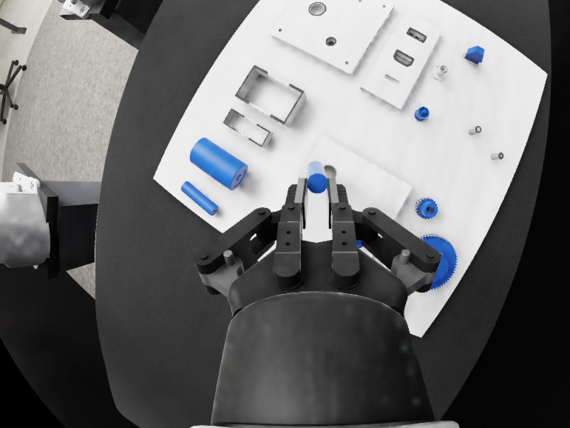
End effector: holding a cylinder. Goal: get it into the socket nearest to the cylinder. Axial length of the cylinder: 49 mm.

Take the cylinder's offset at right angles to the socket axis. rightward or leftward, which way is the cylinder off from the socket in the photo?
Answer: leftward
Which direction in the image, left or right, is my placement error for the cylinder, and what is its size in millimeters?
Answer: Left, 10.5 mm
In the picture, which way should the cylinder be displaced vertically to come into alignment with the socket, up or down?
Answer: Down
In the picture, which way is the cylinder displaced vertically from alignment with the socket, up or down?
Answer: Up
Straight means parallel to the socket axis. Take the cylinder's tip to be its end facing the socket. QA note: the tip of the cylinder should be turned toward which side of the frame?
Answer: Right
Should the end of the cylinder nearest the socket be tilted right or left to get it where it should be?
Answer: right
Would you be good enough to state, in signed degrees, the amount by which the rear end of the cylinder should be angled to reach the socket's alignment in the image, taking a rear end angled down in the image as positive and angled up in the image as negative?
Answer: -14°
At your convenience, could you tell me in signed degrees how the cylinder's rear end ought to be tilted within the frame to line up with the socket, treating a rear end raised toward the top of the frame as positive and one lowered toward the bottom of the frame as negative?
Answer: +14°
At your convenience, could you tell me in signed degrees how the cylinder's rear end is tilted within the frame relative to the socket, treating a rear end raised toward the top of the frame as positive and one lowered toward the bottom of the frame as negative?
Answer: -14°
